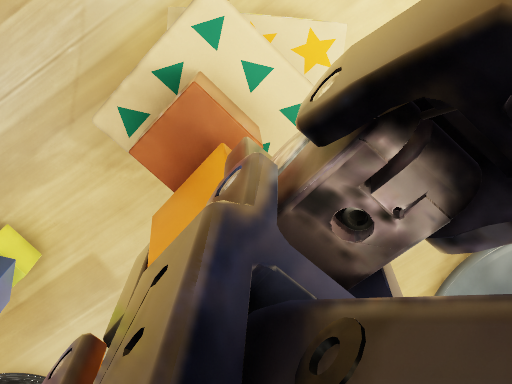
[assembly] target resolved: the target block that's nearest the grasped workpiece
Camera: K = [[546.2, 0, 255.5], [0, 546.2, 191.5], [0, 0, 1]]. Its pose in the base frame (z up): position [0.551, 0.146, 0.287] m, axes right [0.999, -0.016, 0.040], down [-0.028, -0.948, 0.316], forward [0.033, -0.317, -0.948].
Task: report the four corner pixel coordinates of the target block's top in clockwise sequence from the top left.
(194,79), (265,147), (197,214), (126,152)

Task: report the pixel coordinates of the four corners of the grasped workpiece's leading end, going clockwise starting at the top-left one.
(222,141), (296,206), (227,274), (151,216)

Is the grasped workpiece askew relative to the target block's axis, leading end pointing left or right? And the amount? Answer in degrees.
6 degrees left

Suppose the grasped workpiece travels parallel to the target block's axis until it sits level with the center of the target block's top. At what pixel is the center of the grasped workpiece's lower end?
(225,195)

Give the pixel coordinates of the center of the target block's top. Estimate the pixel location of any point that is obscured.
(196,149)

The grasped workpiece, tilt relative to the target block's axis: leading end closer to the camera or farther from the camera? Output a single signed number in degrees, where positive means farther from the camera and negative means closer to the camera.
-3

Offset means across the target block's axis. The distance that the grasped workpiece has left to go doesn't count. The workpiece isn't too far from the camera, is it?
Yes, it is.

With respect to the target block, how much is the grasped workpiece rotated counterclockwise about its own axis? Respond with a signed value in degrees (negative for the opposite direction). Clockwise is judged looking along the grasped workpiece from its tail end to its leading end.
1

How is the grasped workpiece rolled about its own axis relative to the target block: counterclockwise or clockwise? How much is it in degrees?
1 degree counterclockwise

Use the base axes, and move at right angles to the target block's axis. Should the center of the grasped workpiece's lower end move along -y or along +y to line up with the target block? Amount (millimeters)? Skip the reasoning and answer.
12.6 mm +y

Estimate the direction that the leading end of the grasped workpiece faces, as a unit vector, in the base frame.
[-0.09, 0.07, -0.99]

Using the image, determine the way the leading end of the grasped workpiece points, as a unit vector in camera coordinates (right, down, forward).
[-0.13, -0.38, 0.92]

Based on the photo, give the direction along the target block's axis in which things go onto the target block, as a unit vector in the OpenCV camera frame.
[-0.04, -0.32, 0.95]
